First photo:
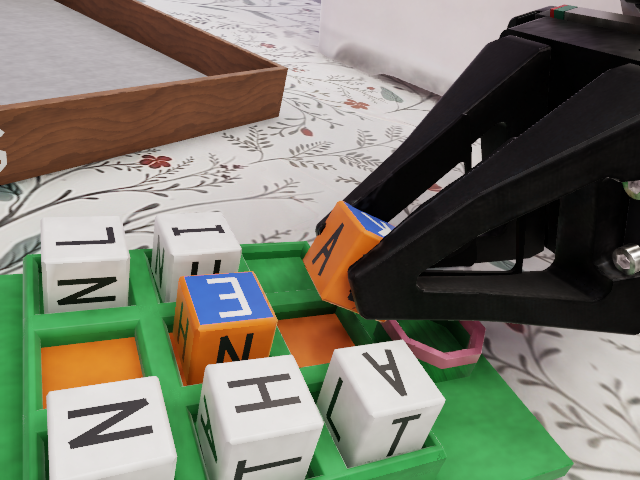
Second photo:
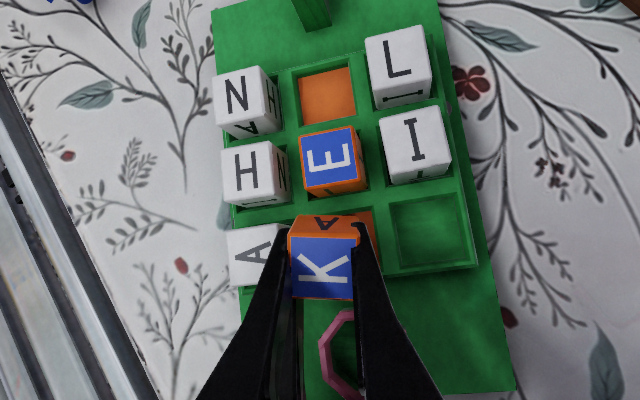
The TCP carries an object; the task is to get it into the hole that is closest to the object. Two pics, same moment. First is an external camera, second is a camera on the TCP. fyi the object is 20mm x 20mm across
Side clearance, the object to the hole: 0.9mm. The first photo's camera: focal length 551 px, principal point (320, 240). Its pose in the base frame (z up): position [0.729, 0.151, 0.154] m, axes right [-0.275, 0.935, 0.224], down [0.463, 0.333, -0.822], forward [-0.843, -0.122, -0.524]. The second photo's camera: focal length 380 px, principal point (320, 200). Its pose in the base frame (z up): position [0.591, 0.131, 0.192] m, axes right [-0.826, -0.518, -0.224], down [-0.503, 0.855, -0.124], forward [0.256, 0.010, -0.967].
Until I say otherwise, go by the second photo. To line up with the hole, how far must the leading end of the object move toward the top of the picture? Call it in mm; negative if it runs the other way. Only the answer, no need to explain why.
0.6
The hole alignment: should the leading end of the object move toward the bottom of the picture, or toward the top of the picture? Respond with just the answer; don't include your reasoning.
Up
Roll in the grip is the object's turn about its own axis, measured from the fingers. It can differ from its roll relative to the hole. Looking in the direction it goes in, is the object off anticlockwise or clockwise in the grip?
clockwise
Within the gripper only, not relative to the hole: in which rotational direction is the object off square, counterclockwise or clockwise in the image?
Clockwise
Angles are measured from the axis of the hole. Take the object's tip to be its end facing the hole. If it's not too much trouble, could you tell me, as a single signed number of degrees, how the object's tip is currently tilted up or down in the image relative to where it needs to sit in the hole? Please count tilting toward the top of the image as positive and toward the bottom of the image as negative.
+20°
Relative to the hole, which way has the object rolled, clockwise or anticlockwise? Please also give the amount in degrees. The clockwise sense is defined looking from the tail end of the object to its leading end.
12 degrees clockwise
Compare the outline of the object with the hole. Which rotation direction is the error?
Clockwise
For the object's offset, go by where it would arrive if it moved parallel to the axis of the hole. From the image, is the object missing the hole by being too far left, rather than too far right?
Yes
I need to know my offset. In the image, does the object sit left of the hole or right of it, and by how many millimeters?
Left of it, 3.6 mm
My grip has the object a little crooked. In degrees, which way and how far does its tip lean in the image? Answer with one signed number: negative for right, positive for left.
8°
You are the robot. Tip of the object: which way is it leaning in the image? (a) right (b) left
b
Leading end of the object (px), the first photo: (341, 292)
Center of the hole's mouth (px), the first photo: (321, 329)
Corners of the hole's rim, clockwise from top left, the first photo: (268, 306), (340, 298), (376, 354), (298, 366)
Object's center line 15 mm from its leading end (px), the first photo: (371, 244)
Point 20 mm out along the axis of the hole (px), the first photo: (338, 273)
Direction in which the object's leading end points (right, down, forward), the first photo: [-0.50, 0.83, 0.26]
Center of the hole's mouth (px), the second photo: (346, 242)
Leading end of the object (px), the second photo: (327, 243)
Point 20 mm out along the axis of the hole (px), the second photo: (336, 241)
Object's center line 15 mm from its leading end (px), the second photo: (324, 261)
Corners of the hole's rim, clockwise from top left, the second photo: (311, 216), (372, 206), (383, 270), (319, 279)
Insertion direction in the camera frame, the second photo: [0.22, 0.12, 0.97]
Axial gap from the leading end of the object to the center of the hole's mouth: 16.5 mm
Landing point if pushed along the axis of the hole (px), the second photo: (336, 244)
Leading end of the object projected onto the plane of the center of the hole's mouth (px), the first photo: (326, 338)
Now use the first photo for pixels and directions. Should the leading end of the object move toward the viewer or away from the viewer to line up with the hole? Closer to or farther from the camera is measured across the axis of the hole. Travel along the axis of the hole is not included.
Away
